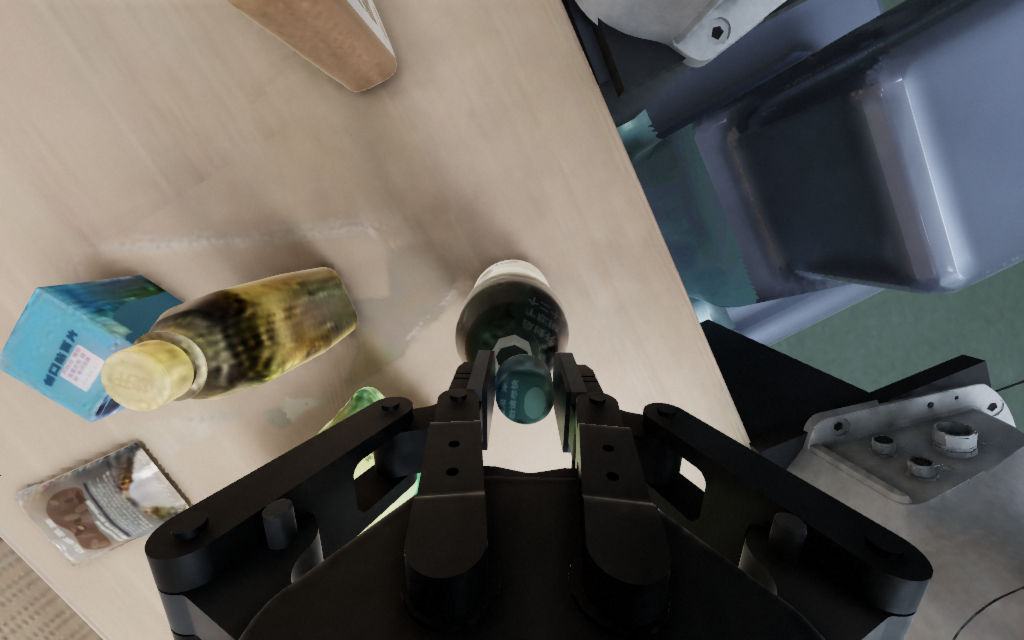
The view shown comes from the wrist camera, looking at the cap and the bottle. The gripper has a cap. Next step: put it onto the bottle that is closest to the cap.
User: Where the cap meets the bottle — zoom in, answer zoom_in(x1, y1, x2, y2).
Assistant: zoom_in(470, 320, 570, 420)
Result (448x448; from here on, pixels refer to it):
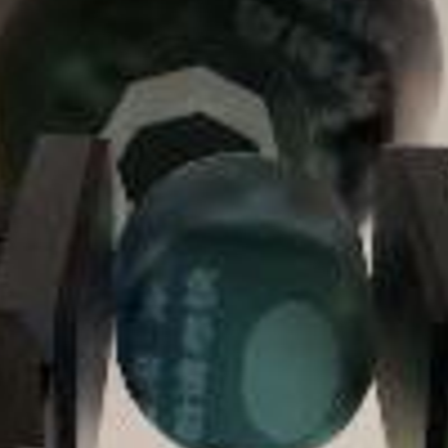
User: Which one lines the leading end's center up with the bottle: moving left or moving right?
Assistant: Left
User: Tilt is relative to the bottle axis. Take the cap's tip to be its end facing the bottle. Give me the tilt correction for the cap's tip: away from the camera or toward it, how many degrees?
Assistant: Away from the camera, 4.2°
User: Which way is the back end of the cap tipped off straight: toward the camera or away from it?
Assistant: The back end is tipped away from the camera.
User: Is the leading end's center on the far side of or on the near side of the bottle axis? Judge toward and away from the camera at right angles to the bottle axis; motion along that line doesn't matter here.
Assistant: Far side
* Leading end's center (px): x=241, y=272
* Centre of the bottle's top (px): x=189, y=191
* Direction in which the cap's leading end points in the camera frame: [0.00, -0.30, 0.95]
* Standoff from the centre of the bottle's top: 14 mm
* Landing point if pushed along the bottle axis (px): x=236, y=219
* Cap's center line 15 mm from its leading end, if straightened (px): x=247, y=340
